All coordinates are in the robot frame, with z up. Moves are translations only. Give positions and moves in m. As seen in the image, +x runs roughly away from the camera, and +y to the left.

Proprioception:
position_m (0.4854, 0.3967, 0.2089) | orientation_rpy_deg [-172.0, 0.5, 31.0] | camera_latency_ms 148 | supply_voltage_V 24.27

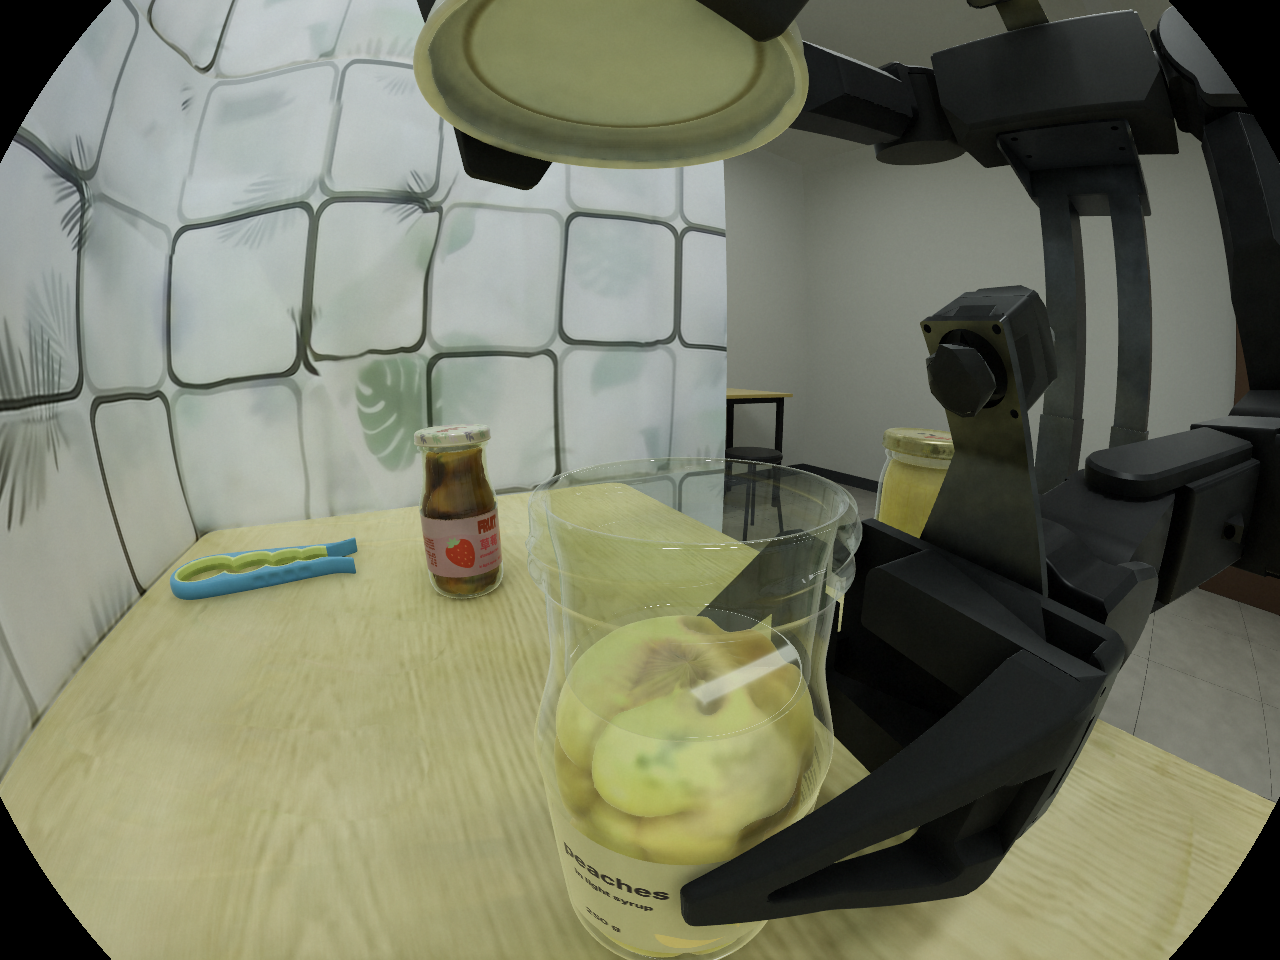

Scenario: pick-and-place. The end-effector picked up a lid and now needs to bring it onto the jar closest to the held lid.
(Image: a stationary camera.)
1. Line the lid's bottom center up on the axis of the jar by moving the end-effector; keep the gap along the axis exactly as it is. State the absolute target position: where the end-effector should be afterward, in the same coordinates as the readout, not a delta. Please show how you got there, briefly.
Now at (0.4854, 0.3967, 0.2089)
Move by (0.0065, -0.0139, 0.0000)
x: 0.4854 + 0.0065 = 0.4919
y: 0.3967 - 0.0139 = 0.3828
z: 0.2089 + 0.0000 = 0.2089
=> (0.4919, 0.3828, 0.2089)
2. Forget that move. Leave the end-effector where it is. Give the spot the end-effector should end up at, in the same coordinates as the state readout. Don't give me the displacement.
(0.4854, 0.3967, 0.2089)
